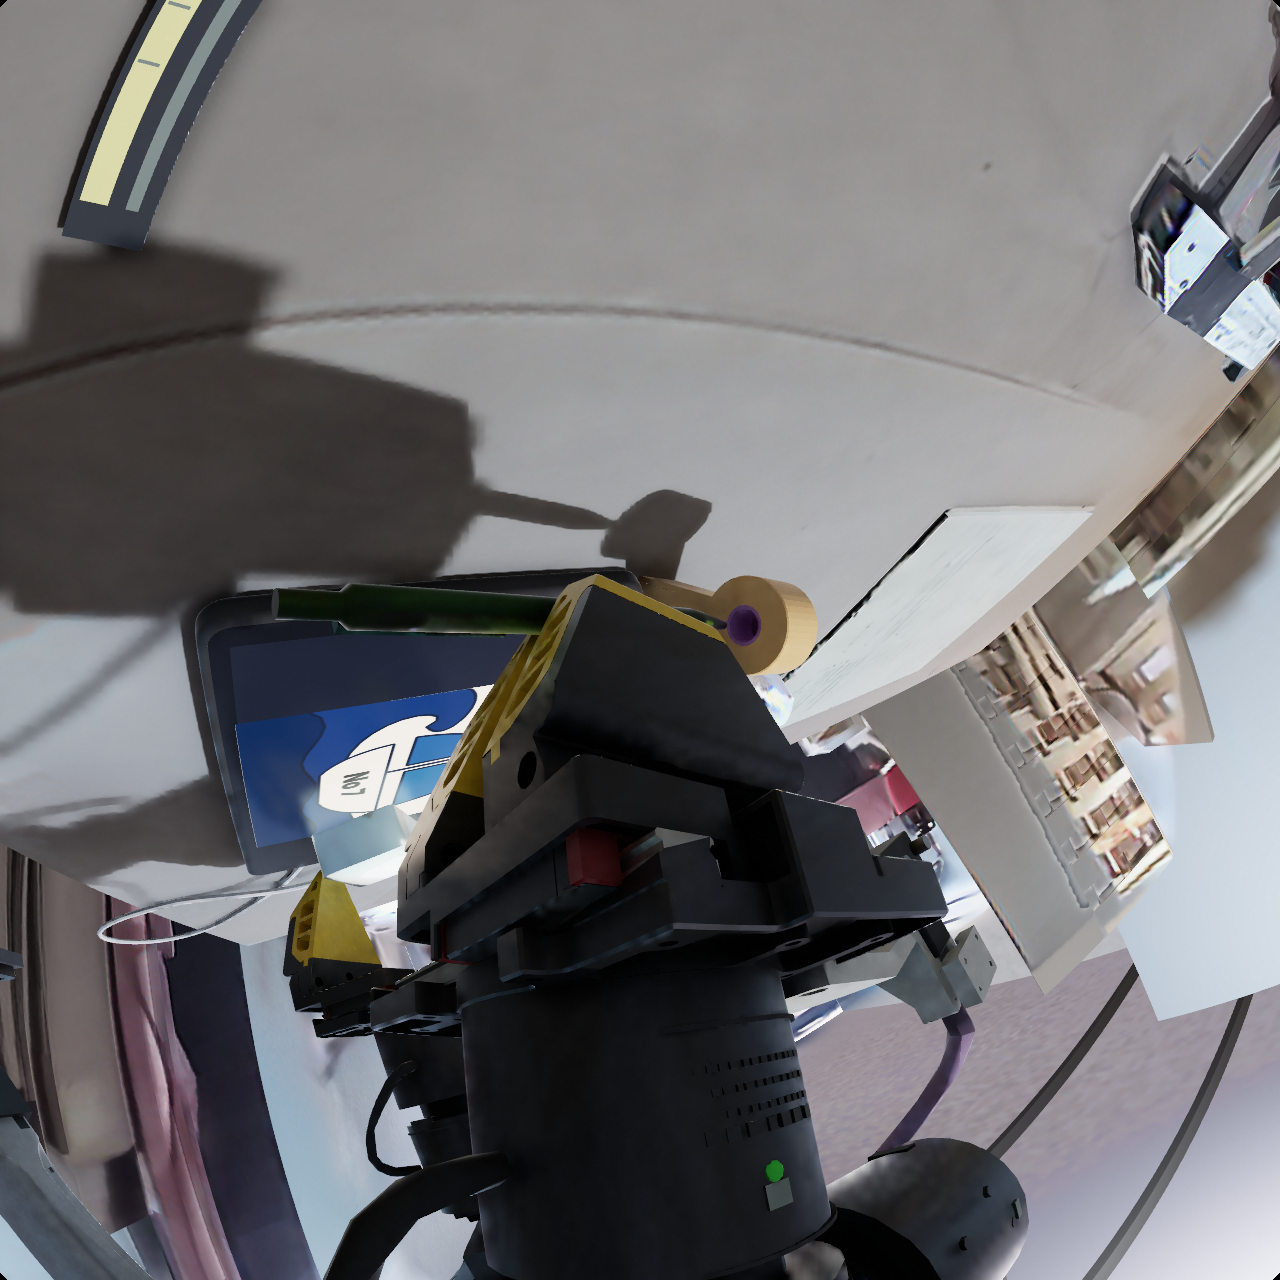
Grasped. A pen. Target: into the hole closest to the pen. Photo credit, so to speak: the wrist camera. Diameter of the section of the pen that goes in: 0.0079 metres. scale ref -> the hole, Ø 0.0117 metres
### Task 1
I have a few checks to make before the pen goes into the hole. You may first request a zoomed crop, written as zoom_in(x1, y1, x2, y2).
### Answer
zoom_in(700, 570, 800, 670)
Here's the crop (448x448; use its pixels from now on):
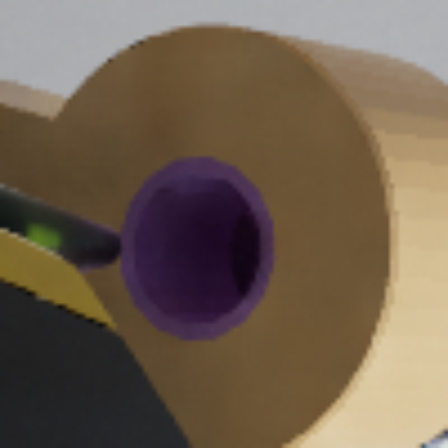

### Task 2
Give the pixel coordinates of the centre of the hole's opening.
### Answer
(196, 248)

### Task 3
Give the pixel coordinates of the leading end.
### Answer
(113, 247)

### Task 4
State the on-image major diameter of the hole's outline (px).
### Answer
151

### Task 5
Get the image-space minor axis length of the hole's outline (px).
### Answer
126

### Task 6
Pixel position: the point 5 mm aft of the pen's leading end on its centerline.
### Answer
(76, 245)

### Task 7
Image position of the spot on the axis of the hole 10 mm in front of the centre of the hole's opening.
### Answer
(125, 244)

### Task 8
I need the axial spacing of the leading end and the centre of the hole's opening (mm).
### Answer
6.1

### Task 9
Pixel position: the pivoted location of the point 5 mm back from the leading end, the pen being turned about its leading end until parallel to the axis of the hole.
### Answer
(76, 245)

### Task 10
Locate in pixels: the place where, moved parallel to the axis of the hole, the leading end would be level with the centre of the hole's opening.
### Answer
(156, 249)

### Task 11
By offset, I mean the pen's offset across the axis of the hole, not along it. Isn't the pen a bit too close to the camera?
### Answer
No
